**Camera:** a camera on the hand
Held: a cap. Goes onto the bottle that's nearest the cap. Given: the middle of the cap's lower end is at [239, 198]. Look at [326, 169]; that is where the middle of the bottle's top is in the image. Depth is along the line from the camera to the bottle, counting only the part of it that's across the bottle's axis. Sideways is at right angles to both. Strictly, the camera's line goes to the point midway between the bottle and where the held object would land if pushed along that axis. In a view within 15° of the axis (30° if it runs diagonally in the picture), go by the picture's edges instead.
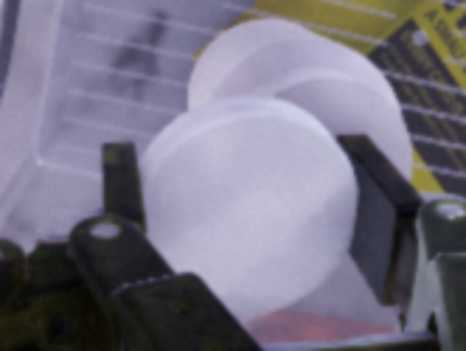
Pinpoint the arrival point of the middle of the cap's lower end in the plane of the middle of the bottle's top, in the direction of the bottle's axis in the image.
[237, 191]
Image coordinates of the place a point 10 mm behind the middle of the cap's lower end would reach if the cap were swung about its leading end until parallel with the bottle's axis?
[245, 213]
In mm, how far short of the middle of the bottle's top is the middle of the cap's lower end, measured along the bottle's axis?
5.1 mm
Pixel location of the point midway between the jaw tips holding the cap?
[233, 176]
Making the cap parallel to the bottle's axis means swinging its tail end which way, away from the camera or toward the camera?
toward
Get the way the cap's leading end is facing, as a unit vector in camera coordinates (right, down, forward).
[-0.02, -0.36, 0.93]
